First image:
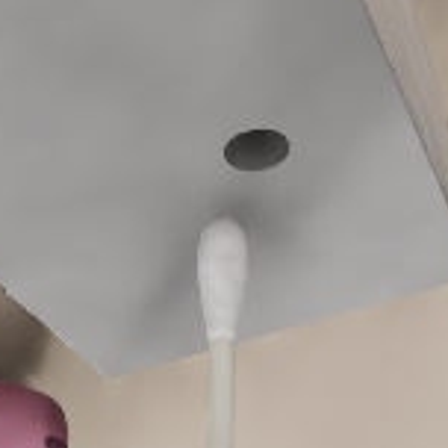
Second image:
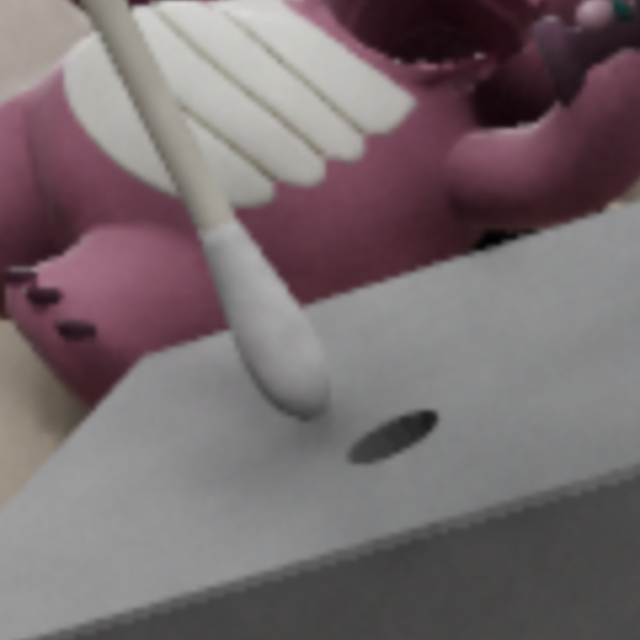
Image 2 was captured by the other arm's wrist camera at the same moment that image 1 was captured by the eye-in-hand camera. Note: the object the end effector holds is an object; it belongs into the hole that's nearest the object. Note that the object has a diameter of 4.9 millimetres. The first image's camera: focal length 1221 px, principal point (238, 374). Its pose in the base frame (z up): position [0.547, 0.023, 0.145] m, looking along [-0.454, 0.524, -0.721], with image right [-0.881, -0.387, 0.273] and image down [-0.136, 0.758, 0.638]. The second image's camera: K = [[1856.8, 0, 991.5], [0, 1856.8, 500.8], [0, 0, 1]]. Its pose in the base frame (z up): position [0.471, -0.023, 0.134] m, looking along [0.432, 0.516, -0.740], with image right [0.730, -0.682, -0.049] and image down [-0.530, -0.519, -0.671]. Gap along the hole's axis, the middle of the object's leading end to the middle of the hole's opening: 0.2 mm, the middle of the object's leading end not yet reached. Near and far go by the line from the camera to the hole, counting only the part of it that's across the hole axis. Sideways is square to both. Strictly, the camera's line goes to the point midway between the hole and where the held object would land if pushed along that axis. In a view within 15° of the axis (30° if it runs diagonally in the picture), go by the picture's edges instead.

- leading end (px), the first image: (223, 216)
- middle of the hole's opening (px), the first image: (257, 150)
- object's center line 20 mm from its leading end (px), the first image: (221, 400)
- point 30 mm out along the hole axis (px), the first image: (296, 445)
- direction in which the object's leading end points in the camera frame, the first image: [0.00, -0.91, 0.42]
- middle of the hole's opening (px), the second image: (393, 437)
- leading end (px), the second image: (315, 418)
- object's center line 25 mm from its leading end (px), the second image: (134, 62)
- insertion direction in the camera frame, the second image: [0.31, 0.82, 0.48]
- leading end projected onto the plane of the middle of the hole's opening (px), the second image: (316, 421)
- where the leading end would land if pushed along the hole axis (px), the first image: (223, 214)
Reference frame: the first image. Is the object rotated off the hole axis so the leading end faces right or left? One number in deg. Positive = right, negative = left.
6
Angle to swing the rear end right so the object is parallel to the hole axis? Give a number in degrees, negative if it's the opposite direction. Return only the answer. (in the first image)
6
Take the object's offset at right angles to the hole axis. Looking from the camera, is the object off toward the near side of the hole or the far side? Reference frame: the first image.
Far side
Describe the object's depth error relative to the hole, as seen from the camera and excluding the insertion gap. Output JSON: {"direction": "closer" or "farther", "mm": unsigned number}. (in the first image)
{"direction": "farther", "mm": 9.5}
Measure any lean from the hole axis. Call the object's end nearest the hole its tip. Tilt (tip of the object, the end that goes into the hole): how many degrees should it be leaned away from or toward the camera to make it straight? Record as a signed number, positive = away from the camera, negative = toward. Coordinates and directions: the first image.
2°
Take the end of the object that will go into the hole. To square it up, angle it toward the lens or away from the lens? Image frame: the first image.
Away from the lens
